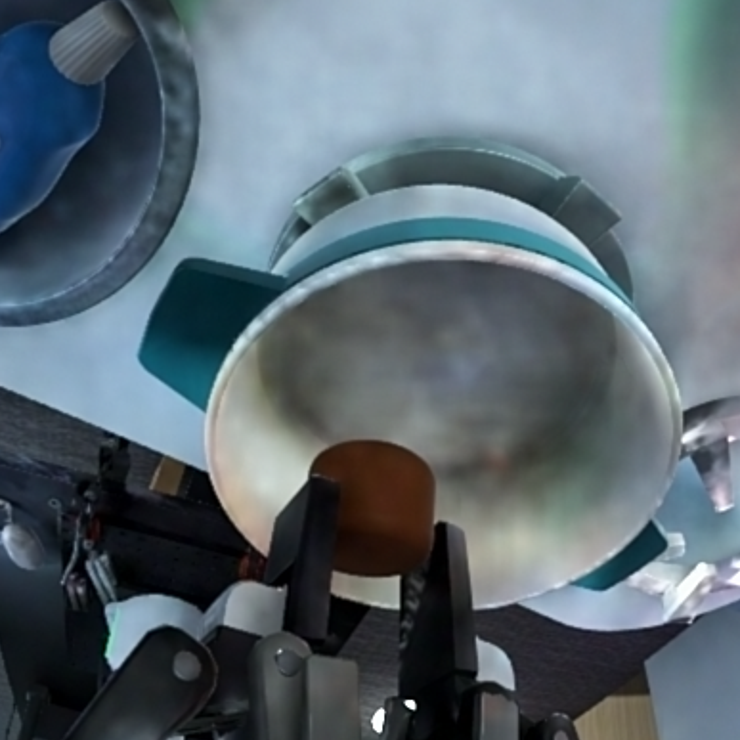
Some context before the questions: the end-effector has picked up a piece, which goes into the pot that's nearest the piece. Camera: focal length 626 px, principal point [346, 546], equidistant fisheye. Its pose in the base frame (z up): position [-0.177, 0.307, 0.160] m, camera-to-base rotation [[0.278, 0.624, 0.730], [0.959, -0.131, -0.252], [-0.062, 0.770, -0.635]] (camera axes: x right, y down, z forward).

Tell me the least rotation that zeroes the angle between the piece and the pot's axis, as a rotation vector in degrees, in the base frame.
[-7, -13, 0]
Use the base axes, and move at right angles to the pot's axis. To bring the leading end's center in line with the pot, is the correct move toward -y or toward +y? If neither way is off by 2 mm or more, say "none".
+y
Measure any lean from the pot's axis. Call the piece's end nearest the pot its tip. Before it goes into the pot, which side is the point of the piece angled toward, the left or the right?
It's angled toward the right.
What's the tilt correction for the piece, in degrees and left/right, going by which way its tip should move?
4° left
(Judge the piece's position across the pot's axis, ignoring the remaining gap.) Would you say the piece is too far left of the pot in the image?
Yes
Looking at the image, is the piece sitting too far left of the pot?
Yes
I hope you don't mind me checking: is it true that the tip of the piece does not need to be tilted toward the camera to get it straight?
Yes
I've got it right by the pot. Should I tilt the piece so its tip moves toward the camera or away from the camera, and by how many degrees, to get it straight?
Tip away from the camera, 15°
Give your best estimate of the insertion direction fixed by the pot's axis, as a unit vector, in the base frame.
[0.00, 0.00, -1.00]
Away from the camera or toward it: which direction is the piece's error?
Toward the camera.
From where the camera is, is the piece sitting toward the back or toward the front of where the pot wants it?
front
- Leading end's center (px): [373, 468]
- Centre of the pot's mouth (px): [446, 477]
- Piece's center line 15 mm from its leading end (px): [367, 523]
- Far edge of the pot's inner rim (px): [439, 608]
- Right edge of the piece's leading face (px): [432, 472]
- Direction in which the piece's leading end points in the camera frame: [0.11, -0.90, 0.41]
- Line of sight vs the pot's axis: 44°
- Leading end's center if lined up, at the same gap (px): [447, 486]
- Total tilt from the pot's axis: 15°
